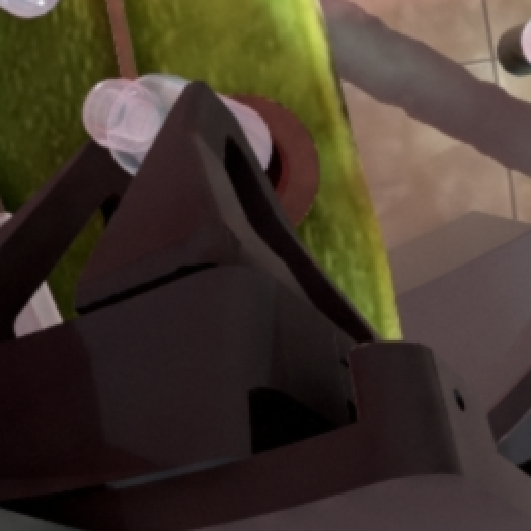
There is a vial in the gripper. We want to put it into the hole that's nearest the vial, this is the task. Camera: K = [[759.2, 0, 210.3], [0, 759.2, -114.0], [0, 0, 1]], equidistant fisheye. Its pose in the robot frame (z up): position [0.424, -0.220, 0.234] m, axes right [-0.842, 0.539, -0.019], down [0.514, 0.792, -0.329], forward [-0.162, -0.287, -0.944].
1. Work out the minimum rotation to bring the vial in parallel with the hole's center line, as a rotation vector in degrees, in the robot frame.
[-23, -18, 0]
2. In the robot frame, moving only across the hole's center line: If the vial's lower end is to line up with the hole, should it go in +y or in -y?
+y
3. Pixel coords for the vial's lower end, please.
(231,150)
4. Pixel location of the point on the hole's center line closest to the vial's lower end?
(241,173)
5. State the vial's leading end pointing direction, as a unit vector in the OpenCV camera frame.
[0.48, 0.43, 0.76]
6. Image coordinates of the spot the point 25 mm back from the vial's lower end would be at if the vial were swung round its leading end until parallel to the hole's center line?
(232,152)
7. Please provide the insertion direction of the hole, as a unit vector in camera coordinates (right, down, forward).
[0.02, 0.33, 0.94]
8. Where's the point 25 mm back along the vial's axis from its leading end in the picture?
(179,134)
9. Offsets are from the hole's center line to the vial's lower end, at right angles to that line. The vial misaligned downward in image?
No
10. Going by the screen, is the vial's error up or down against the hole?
The error is up on the screen.
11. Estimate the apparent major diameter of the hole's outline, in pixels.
96
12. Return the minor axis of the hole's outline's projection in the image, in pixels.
93
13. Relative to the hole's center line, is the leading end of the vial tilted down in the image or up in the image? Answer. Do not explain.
Down
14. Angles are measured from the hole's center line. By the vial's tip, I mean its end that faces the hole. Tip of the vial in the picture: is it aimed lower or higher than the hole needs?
lower
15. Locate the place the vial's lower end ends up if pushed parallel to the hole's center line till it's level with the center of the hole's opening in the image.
(231,150)
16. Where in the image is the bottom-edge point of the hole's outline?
(241,218)
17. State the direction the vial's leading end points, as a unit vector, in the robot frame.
[-0.30, 0.38, -0.87]
